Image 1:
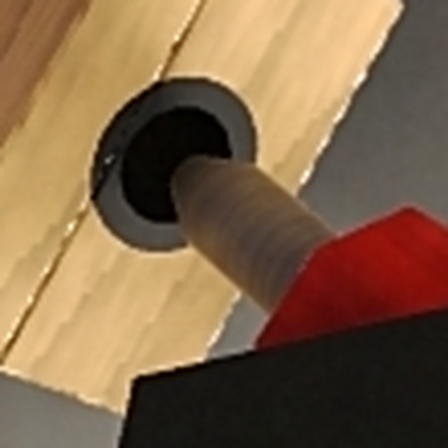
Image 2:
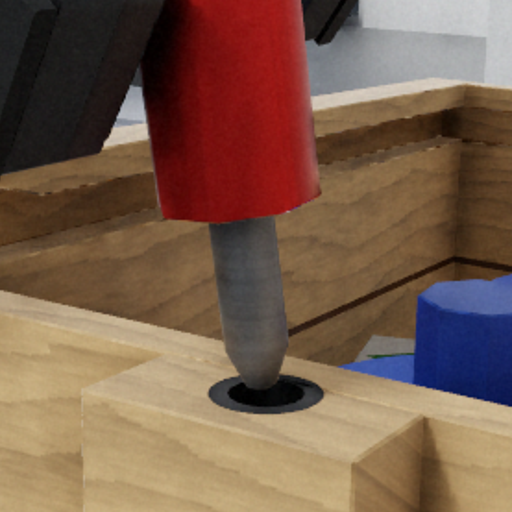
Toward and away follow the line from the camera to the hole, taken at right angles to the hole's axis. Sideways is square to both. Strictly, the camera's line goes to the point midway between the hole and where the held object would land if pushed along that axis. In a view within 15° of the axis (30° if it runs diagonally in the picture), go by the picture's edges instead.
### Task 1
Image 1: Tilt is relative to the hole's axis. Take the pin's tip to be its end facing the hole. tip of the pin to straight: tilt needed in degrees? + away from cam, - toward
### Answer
+7°

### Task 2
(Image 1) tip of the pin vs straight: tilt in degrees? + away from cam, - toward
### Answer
-7°

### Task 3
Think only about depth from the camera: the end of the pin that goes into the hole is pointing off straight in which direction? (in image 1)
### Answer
Toward the camera

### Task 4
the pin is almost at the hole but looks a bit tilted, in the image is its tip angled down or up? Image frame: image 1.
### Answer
its tip is angled up.

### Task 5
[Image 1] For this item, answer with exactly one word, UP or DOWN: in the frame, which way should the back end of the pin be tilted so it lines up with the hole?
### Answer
UP

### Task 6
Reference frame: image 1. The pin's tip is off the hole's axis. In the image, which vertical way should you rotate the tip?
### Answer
Down
